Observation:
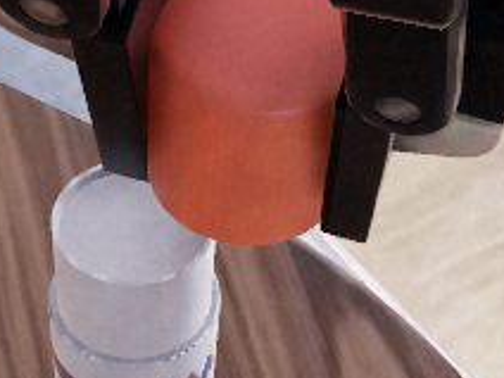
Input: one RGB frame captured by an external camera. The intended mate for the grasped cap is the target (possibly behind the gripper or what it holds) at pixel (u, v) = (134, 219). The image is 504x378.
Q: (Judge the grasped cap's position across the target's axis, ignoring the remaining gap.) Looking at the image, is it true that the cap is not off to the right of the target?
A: No

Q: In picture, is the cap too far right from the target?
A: Yes

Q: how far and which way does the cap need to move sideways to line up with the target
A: 15 mm left

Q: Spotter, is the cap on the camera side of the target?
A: Yes

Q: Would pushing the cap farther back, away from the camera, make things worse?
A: No

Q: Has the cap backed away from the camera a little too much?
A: No
